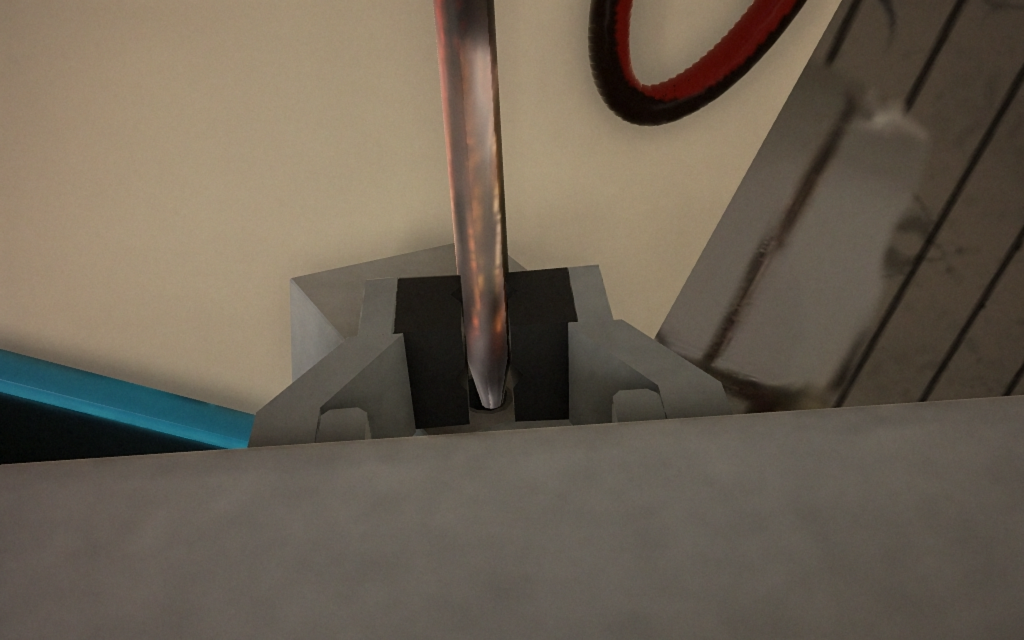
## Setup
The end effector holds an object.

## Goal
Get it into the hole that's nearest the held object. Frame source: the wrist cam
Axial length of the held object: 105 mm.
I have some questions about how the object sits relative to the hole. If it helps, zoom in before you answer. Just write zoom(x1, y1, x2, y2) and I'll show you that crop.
zoom(310, 250, 620, 560)
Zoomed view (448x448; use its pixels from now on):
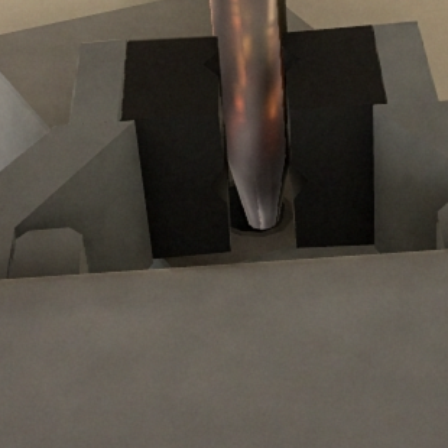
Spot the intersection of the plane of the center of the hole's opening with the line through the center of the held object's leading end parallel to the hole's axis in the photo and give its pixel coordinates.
[259, 258]
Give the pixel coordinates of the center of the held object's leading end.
[263, 220]
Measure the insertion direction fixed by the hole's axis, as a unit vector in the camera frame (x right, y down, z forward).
[-0.10, 0.84, 0.53]
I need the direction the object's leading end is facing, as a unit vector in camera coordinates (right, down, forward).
[0.05, 0.88, 0.47]
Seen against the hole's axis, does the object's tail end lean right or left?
Left
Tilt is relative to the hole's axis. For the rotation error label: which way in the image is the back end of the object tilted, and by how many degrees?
Left, 9°
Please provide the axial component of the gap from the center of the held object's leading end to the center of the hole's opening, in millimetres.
5.4 mm
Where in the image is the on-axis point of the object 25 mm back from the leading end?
[248, 22]
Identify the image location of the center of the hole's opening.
[248, 208]
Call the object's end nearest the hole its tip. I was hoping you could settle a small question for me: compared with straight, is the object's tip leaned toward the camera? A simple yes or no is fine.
Yes
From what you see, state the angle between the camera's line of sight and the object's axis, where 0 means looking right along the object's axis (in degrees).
57°
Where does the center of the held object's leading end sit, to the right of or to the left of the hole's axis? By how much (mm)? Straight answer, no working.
Right, 1.9 mm
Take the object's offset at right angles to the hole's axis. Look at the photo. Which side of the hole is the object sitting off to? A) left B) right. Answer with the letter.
B
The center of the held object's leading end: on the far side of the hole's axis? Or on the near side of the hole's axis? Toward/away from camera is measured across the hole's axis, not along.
Near side
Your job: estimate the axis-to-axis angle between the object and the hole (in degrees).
10°
